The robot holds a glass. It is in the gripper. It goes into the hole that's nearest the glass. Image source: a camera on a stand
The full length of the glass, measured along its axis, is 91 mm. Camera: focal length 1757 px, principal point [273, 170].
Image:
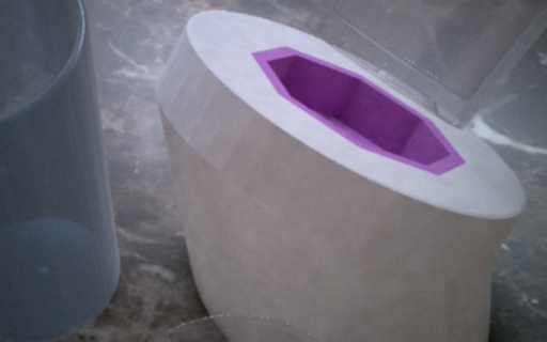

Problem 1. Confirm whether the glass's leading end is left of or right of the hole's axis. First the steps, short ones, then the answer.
Leading end at [382, 78], hole at [359, 108]
Gap along the axis ≈ 12.4 mm
Pushed straight in, it lands at [365, 108]
Its miss has a component of 5.7 px right
Scale that way ≈ 2.89 px/mm
Offset = 5.7 / 2.89 = 2.0 mm
Answer: Right

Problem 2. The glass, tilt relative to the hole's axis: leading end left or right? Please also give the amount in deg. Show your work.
Leading end at [382, 78]
30 mm back along its center line: [431, 6]
If it were straight, that would be at [424, 3]
The difference has a component of 7.1 px right
At about 2.93 px/mm, that's 7.1 / 2.93 = 2.4 mm
Its back end leans asin(2.4 / 30) = 5° that way, so its leading end points left
Answer: Left, 5°

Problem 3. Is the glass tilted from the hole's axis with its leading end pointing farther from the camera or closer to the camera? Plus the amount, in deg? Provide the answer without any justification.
Closer, 13°
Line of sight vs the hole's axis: 75°
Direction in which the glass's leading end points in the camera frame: [-0.55, 0.83, 0.10]
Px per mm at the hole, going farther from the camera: 0.8
